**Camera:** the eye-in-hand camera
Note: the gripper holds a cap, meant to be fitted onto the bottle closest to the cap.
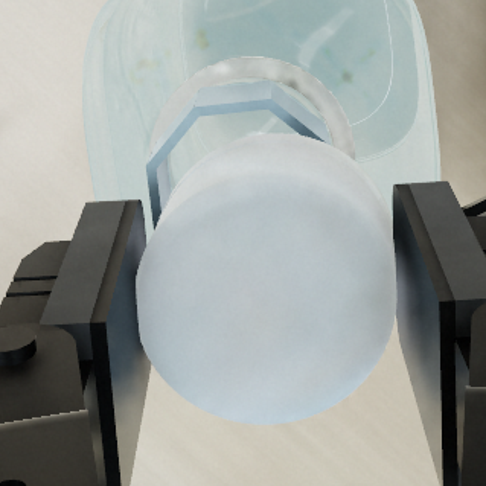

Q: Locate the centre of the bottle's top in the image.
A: (243, 193)
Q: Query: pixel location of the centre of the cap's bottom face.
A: (276, 248)
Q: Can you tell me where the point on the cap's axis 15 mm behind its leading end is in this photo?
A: (278, 289)
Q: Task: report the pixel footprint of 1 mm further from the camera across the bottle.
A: 7.1
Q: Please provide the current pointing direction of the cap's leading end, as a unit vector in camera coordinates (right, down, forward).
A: [-0.03, -0.18, 0.98]
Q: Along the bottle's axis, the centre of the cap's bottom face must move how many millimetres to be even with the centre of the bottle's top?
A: Can't tell exactly when looking along the axis: about 0 to 13 mm. A look from the side would help.
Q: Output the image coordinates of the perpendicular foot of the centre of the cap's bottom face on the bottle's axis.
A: (242, 203)
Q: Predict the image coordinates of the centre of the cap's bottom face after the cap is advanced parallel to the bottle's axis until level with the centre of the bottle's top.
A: (275, 237)
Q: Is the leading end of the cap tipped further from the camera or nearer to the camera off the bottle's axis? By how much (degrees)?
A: 2.3 deg nearer
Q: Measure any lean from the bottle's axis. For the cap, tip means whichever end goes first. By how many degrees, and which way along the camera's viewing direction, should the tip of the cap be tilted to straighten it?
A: 2.3° away from the camera
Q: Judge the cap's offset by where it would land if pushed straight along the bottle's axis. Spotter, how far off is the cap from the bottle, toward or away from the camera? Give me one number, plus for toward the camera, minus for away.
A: -6.1 mm
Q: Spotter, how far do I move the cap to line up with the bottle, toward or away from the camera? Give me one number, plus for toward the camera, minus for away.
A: +6.1 mm
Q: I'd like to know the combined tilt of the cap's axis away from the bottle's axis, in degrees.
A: 2.4
